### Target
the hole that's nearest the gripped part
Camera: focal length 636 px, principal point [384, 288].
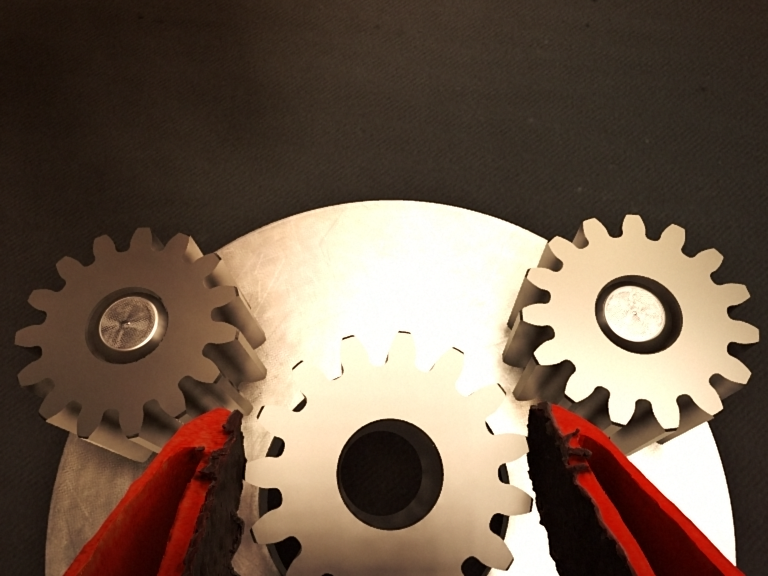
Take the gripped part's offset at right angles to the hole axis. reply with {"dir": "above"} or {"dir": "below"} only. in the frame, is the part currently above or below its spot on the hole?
{"dir": "above"}
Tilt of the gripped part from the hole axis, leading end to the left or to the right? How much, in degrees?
5 degrees left
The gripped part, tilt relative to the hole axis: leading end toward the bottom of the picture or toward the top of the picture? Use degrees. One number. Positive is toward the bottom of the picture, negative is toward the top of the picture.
-8
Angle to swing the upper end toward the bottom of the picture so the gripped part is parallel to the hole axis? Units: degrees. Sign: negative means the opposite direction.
-8
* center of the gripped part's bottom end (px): [381, 472]
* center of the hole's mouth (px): [383, 488]
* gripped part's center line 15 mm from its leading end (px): [386, 472]
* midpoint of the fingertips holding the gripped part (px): [384, 459]
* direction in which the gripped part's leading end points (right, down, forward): [-0.05, 0.28, 0.96]
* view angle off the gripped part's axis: 3 degrees
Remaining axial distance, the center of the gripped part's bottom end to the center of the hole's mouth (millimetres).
Hard to tell when looking along the axis: about 3 to 17 mm. A side view would settle it.
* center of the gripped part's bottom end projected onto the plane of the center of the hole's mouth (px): [384, 482]
